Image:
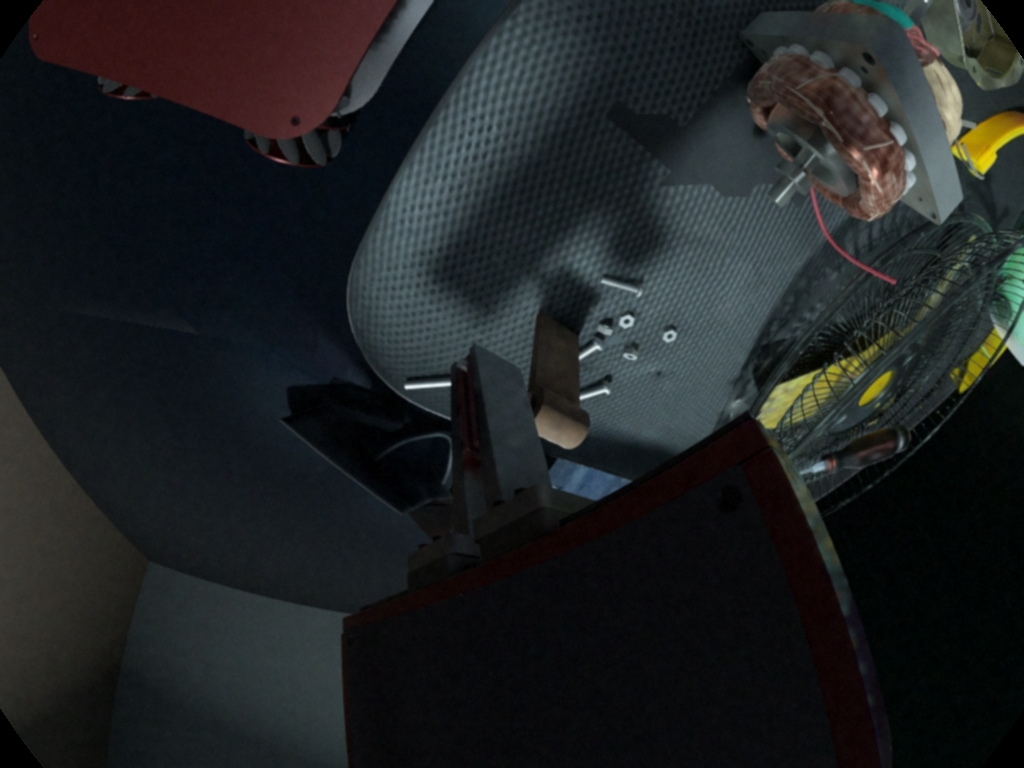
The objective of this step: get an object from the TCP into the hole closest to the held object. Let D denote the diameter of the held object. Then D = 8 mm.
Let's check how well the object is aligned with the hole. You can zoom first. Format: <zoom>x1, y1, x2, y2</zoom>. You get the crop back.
<zoom>470, 360, 570, 460</zoom>
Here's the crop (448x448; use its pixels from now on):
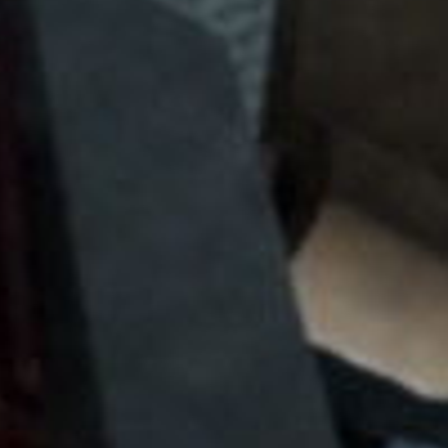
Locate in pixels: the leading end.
[255, 189]
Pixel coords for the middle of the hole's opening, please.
[264, 204]
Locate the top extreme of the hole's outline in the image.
[290, 154]
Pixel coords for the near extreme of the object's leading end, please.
[277, 200]
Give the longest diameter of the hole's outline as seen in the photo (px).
110 px
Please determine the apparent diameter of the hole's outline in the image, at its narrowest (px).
55 px
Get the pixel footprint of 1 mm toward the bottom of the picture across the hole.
10.8
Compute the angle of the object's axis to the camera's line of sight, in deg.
57°
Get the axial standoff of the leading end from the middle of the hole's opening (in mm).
0.6 mm
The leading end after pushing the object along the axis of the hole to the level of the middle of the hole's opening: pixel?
[260, 191]
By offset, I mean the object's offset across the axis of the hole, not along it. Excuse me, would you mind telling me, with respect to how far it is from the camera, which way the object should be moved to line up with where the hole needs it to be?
Nearer the camera
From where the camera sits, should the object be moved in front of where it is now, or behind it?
in front
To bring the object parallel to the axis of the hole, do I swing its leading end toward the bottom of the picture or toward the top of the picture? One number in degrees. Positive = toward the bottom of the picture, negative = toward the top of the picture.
-3
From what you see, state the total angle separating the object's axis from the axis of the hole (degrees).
5°
